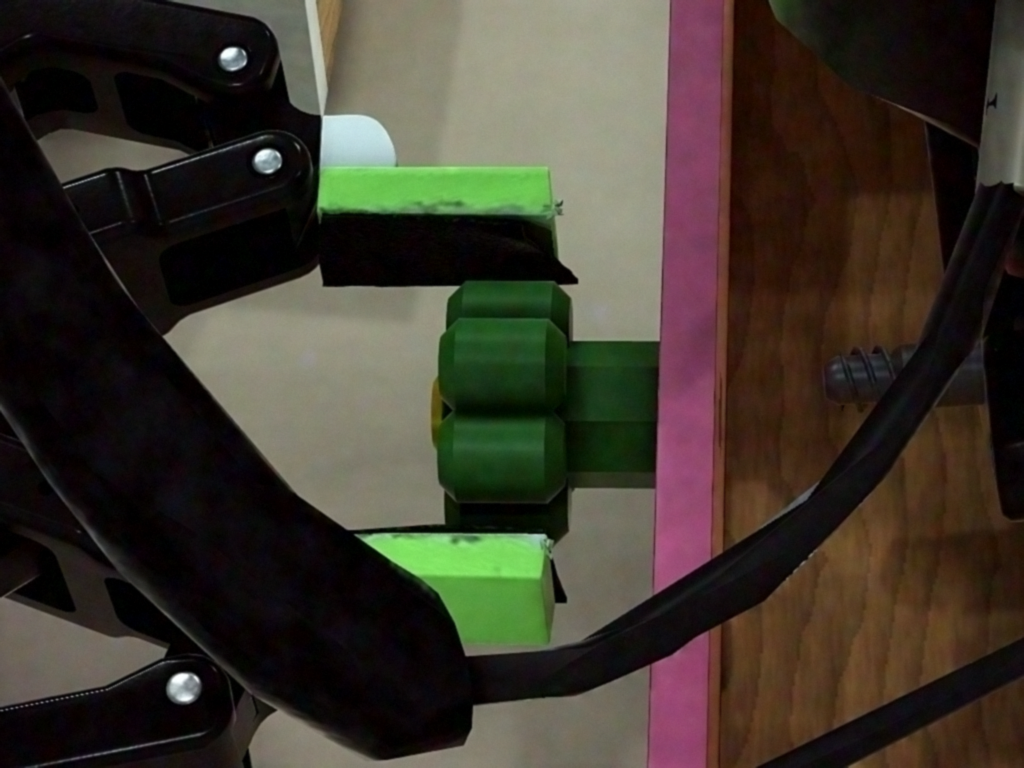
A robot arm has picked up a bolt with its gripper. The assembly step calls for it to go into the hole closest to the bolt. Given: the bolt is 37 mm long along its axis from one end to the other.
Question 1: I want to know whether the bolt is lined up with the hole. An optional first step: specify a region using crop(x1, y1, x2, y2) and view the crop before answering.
crop(640, 240, 1010, 610)
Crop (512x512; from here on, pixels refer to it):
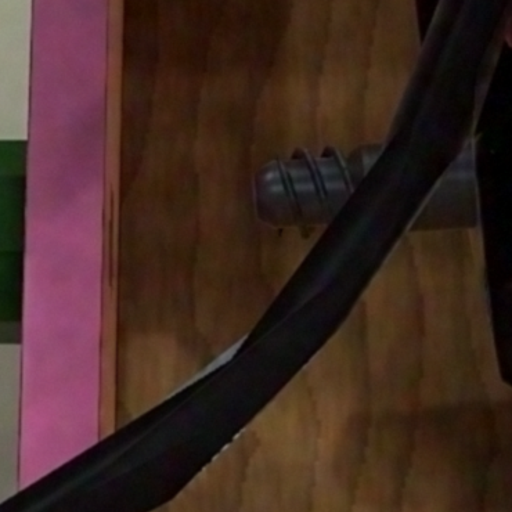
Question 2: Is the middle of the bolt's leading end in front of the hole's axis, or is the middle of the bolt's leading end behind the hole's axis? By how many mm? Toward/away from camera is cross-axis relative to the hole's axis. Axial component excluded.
Can't tell exactly from this view: probably between 3.0 mm in front and 18.0 mm behind. I'd look again from closer, or from another side.
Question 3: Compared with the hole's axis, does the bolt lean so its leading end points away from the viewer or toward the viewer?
Toward
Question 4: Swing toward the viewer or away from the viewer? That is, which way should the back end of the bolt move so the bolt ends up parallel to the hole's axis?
Toward
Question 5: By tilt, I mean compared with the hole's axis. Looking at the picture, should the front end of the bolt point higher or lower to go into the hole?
higher
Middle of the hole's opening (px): (111, 241)
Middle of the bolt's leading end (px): (254, 196)
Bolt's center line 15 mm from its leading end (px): (396, 187)
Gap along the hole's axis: 15.1 mm
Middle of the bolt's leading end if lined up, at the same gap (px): (254, 242)
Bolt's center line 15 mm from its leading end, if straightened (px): (396, 196)
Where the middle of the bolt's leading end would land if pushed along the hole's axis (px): (112, 195)
